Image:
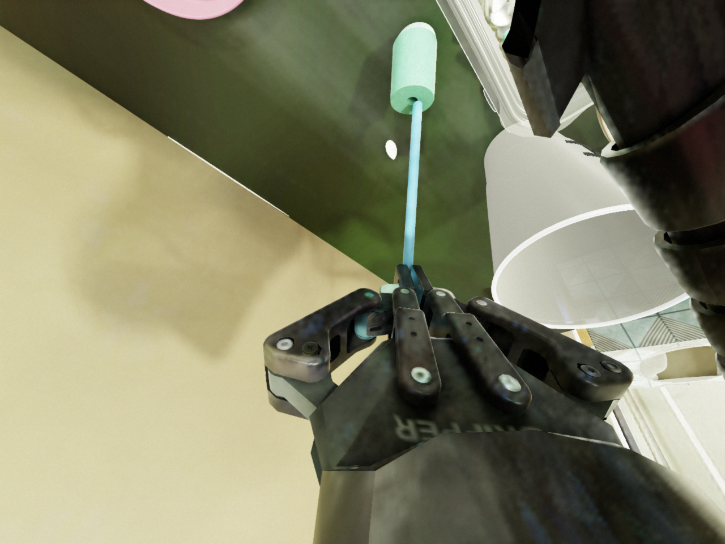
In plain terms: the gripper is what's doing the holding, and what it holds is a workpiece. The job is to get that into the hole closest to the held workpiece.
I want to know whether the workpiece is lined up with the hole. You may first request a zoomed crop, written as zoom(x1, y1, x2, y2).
zoom(370, 50, 470, 150)
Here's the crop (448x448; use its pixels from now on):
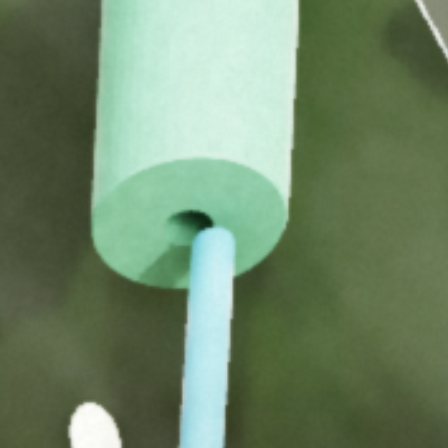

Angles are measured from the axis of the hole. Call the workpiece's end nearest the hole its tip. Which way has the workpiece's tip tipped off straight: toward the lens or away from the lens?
Away from the lens, by 6°.

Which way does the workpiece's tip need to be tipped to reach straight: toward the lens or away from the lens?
Toward the lens, by 6°.
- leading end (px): (213, 239)
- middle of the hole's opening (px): (187, 228)
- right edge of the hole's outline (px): (214, 226)
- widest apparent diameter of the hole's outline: 53 px
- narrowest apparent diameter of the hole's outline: 35 px
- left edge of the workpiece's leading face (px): (192, 240)
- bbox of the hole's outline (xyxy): [161, 210, 214, 245]
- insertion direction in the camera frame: [0.05, -1.00, 0.00]
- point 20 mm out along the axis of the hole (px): (181, 352)
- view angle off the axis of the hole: 56 degrees
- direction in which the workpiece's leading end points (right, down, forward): [0.08, -0.99, 0.10]
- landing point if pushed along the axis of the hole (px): (214, 226)
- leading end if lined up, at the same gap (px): (187, 241)
